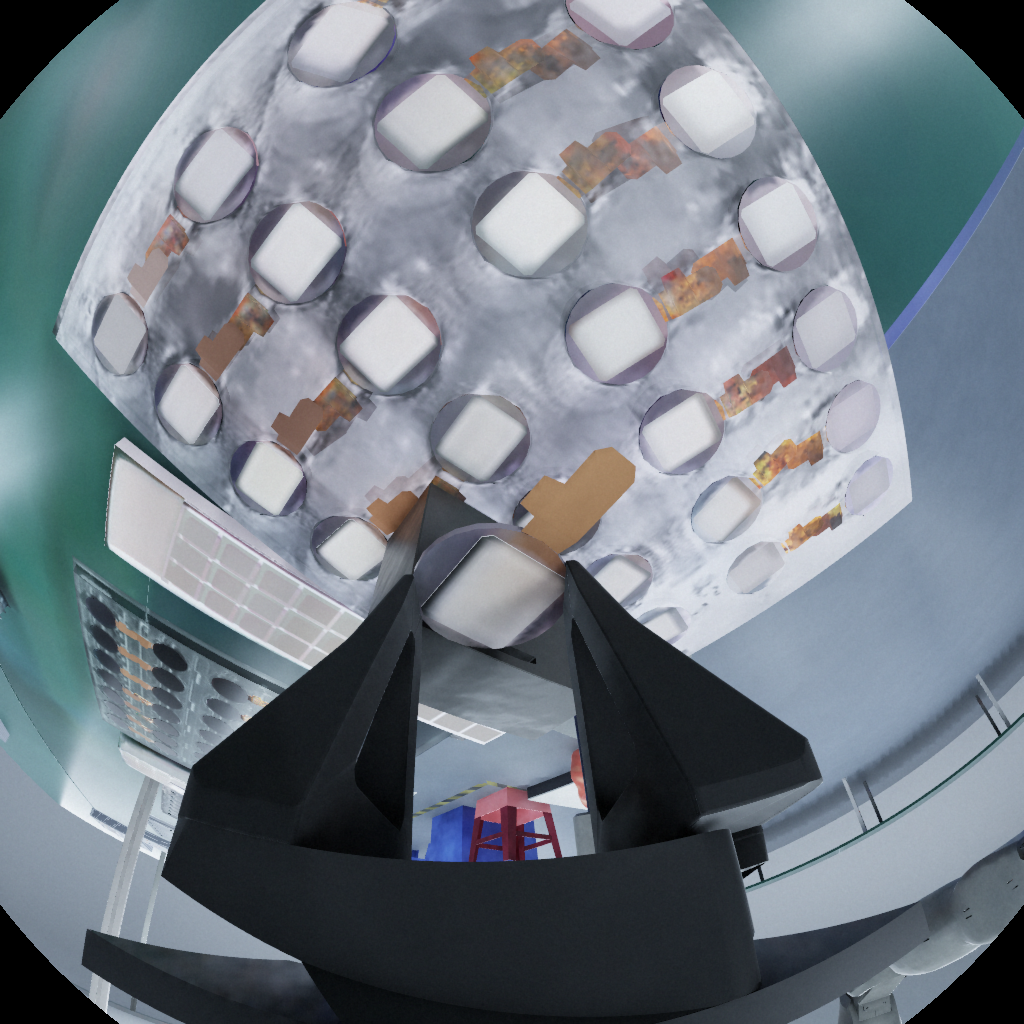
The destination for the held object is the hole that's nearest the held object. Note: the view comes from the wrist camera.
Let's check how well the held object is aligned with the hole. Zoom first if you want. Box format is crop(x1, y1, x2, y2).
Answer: crop(180, 280, 720, 820)
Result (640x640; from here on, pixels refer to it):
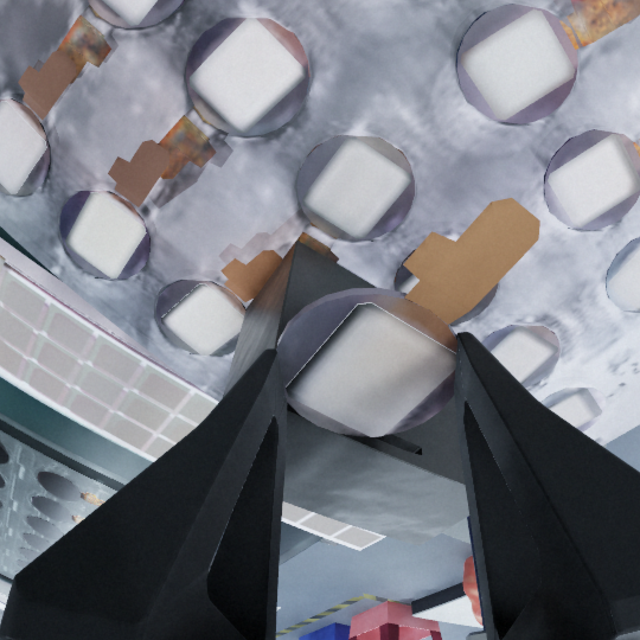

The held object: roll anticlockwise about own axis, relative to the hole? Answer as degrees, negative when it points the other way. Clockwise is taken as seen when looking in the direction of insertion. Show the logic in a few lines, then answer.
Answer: Across its leading end, its midline runs from (293, 411) to (346, 434)
Matched to the hole, that would run from (293, 412) to (346, 434)
So it's rolled about 2° clockwise
Answer: -2

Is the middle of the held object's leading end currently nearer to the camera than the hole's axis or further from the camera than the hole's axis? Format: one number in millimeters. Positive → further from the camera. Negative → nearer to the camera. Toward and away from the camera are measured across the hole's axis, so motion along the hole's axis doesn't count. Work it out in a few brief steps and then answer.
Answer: Leading end at (320, 423), hole at (363, 427)
Gap along the axis ≈ 6.7 mm
Pushed straight in, it lands at (306, 437)
Its miss has a component of 48.6 px nearer to the camera
Scale that way ≈ 2.47 px/mm
Offset = 48.6 / 2.47 = 19.7 mm
Answer: -19.7

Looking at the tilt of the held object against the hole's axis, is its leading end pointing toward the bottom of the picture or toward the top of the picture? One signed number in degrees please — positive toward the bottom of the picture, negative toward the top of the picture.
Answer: 2

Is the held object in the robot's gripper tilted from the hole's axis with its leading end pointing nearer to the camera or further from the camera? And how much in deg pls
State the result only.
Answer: 0°

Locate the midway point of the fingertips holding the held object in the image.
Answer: (367, 361)

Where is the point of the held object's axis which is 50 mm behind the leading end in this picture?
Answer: (452, 279)

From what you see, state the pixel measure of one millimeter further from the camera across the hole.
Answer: 2.2

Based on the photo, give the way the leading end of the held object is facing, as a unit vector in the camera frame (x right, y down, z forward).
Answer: [-0.58, 0.70, 0.41]

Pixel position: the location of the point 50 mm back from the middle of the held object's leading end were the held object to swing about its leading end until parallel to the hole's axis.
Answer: (459, 285)
